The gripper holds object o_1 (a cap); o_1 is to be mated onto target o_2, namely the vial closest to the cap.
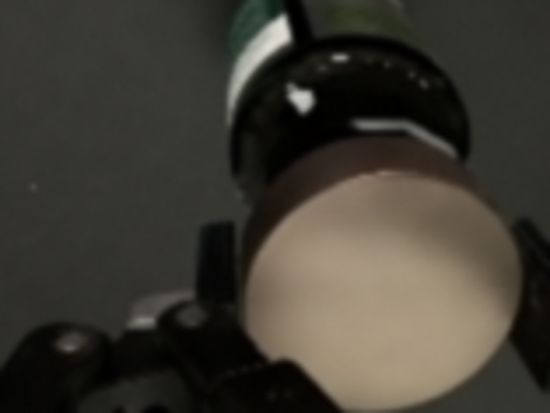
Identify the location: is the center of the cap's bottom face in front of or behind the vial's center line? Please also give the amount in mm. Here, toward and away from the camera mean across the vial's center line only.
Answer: In front, 3.4 mm
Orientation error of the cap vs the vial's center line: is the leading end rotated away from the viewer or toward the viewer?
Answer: Away
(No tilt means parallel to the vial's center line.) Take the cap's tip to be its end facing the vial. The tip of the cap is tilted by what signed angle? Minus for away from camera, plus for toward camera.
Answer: -5°
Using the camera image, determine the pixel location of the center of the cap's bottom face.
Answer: [371, 256]
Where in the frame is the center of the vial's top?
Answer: [370, 212]
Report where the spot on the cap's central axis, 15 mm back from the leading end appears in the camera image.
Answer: [383, 296]
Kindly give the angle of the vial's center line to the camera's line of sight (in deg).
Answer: 34 deg
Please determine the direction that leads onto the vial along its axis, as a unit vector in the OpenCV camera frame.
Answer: [-0.03, -0.57, 0.82]
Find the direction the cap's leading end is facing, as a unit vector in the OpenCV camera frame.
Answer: [-0.03, -0.50, 0.86]
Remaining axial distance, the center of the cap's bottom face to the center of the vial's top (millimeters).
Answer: 20.4 mm
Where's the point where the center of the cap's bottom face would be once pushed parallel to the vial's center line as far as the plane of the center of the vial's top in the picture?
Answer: [356, 204]
